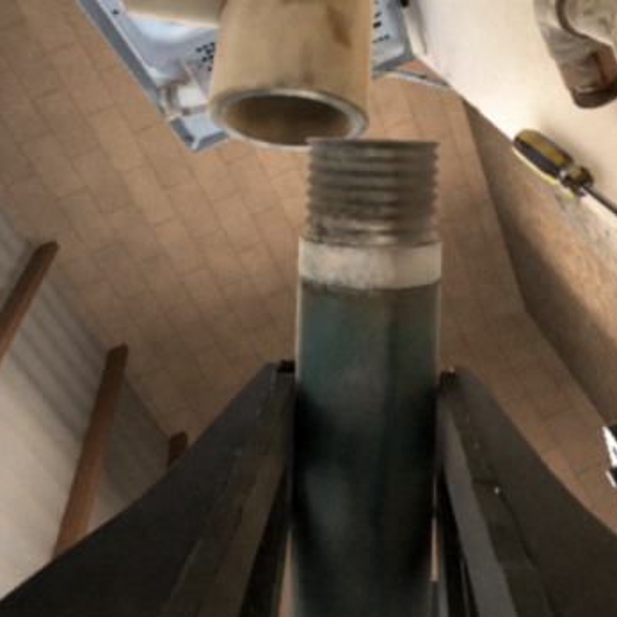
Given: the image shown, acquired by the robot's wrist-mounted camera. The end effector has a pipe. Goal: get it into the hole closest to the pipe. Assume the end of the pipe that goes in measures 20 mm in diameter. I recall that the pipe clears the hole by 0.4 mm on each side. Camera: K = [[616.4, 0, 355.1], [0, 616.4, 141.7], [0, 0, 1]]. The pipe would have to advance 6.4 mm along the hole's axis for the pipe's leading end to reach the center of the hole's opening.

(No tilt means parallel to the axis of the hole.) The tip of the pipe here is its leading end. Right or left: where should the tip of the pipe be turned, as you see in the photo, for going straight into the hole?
right

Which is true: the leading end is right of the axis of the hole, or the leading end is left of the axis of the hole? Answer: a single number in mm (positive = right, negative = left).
+13.6

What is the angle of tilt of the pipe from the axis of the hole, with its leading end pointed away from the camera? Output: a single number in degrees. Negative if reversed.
-20.9

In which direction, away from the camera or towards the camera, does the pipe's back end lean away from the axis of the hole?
away

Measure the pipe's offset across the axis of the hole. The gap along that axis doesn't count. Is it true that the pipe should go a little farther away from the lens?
Yes

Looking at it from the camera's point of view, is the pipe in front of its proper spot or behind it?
front
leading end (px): [373, 139]
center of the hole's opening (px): [288, 122]
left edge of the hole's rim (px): [225, 118]
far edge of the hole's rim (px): [290, 145]
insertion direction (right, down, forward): [0.05, -0.93, 0.36]
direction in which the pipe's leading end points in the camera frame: [0.03, -1.00, 0.01]
